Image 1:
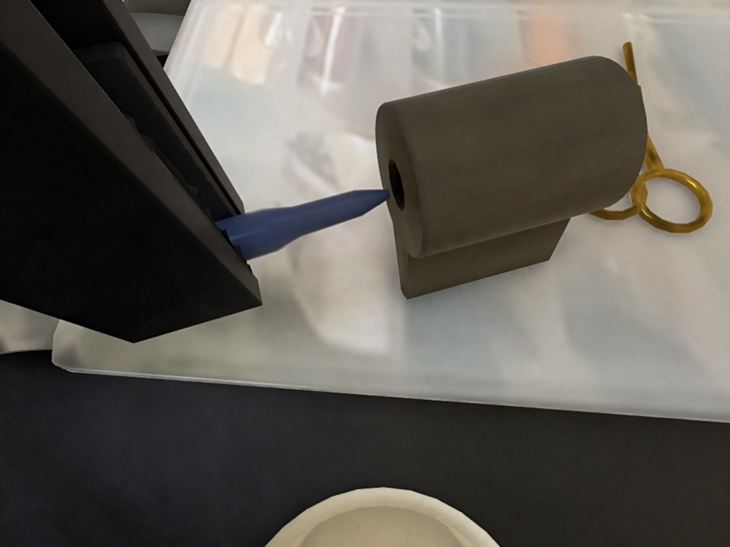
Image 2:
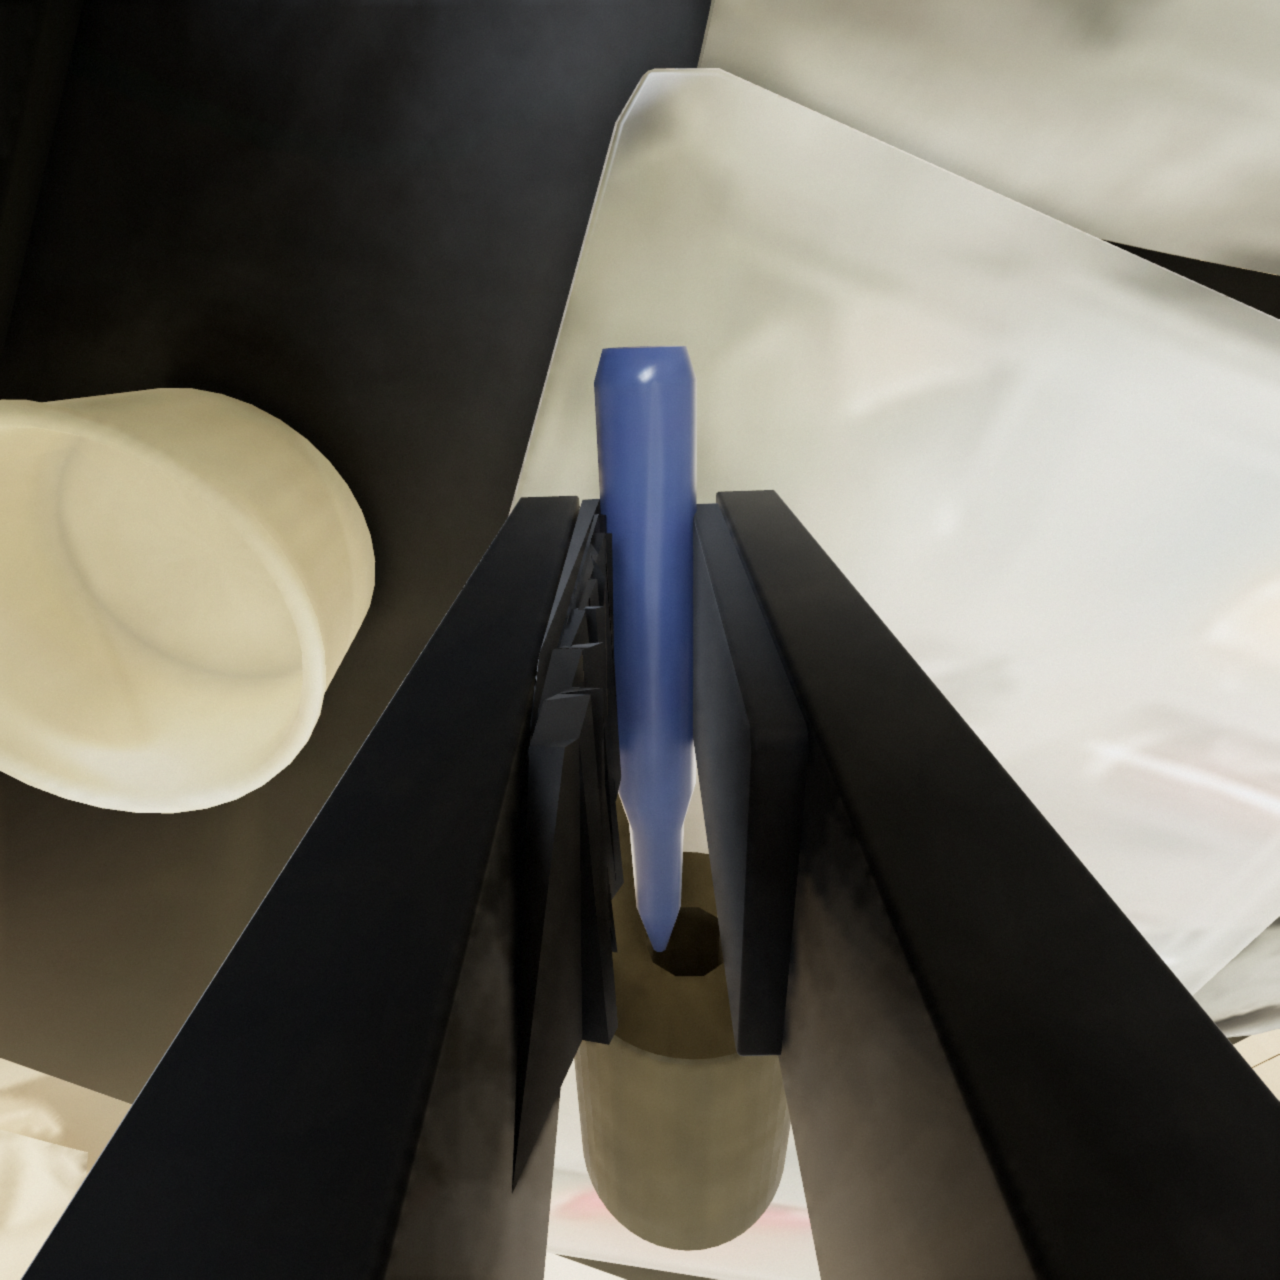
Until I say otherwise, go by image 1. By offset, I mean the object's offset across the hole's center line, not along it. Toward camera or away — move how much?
5 mm away from the camera.
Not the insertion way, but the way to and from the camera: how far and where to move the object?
5 mm farther from the camera
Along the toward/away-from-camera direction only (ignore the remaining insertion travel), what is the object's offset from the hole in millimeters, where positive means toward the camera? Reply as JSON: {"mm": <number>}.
{"mm": 5}
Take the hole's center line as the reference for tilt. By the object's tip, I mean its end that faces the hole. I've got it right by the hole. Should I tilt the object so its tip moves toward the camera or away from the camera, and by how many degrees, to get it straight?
Tip away from the camera, 2.9°
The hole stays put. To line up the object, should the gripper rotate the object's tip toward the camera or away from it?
Rotate the tip 2.9° away from the camera.
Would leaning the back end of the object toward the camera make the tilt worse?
No
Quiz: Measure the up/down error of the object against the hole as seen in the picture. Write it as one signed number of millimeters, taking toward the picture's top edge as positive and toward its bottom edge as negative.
-1 mm
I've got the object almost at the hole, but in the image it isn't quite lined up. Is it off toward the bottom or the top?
bottom
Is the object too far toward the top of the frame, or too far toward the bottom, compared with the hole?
Too far toward the bottom
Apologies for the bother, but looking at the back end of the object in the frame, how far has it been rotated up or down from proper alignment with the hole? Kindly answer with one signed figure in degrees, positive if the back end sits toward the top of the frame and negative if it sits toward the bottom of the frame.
-3.0°
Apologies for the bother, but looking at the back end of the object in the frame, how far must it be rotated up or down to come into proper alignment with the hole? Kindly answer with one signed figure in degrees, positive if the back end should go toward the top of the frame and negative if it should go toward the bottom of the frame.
+3.0°
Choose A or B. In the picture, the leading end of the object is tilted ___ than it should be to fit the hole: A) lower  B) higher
B
